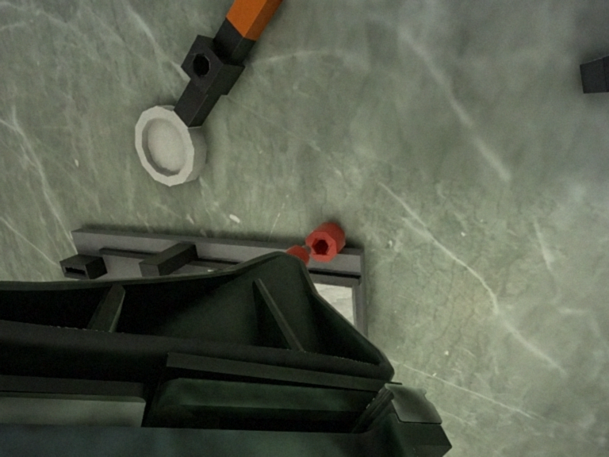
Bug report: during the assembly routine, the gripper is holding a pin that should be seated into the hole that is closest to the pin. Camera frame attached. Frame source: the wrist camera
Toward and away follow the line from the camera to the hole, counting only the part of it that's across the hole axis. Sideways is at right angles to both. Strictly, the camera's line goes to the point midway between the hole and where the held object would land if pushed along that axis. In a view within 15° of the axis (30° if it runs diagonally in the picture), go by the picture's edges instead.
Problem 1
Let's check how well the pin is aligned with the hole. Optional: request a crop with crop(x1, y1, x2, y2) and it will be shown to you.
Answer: crop(250, 200, 350, 300)
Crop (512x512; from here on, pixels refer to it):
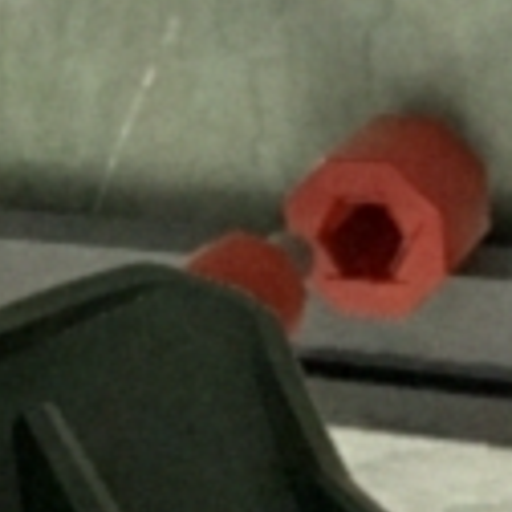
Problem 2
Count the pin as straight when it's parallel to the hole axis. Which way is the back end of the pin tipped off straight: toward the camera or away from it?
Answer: The back end is tipped toward the camera.
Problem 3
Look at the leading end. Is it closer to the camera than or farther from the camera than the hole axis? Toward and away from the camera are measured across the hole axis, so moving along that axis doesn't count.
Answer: Farther
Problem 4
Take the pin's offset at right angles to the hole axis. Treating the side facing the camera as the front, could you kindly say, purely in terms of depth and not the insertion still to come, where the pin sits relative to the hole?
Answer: Behind it
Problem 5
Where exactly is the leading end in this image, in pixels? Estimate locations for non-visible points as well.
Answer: (298, 250)
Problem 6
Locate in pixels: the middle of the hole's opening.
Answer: (363, 239)
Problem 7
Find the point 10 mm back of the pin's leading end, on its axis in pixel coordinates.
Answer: (261, 282)
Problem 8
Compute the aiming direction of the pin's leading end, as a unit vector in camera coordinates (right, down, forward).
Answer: [0.39, -0.26, 0.88]
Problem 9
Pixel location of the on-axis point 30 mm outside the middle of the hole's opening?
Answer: (241, 362)
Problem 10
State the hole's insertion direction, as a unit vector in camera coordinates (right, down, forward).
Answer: [0.41, -0.33, 0.85]
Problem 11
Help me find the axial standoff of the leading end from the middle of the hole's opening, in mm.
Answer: 5
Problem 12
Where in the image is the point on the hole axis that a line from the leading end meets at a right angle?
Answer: (344, 258)
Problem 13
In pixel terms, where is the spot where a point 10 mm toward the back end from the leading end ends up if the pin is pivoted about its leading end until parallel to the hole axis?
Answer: (258, 288)
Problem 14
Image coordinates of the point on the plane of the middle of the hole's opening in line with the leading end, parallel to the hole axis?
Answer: (318, 231)
